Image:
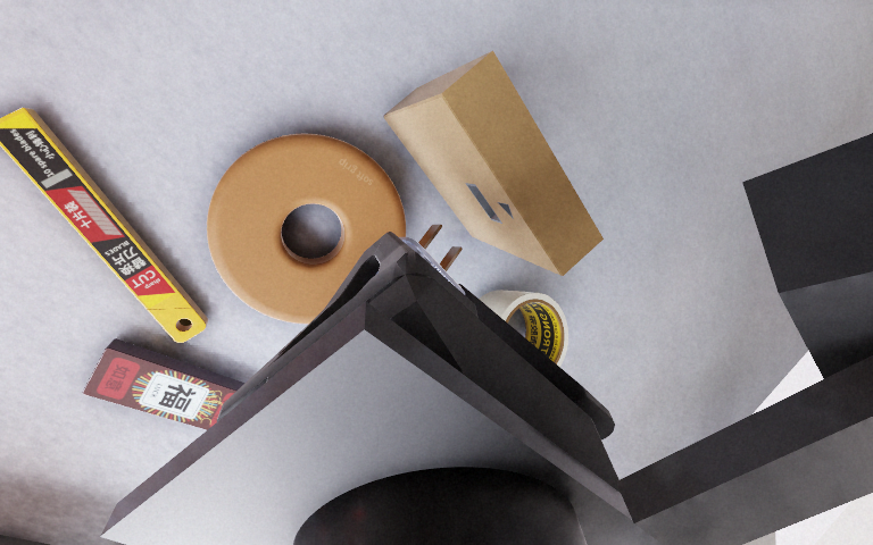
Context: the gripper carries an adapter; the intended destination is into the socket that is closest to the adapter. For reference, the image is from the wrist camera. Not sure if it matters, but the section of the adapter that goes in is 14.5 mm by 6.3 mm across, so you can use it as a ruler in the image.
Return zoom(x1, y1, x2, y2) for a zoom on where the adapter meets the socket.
zoom(380, 130, 520, 270)
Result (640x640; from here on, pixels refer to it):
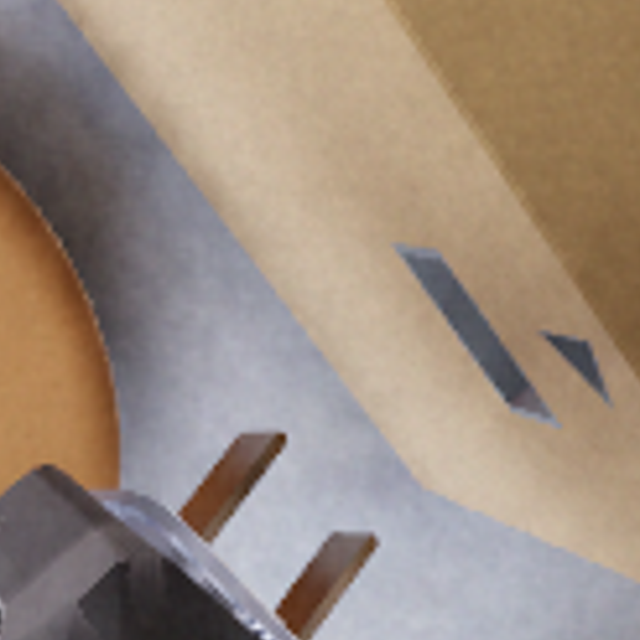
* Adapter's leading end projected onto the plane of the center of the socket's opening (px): (481, 339)
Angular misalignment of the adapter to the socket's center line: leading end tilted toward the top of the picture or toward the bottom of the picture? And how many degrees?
11 deg up
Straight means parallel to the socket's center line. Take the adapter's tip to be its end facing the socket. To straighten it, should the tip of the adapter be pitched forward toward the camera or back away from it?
The tip should be pitched forward toward the camera.
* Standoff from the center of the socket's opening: 0.0197 m
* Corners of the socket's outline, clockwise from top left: (400, 253), (442, 260), (554, 419), (507, 404)
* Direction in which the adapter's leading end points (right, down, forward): [0.56, -0.77, 0.32]
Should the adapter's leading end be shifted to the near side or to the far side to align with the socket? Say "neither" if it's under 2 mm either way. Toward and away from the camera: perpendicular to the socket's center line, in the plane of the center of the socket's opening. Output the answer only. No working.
neither
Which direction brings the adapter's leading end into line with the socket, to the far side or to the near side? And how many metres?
0.0004 m to the far side
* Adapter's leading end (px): (312, 486)
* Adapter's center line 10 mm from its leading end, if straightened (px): (224, 561)
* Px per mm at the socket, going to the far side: 3.0
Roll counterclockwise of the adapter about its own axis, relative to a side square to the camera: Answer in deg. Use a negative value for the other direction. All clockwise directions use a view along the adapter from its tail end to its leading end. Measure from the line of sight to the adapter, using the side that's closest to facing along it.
-28
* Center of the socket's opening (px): (476, 335)
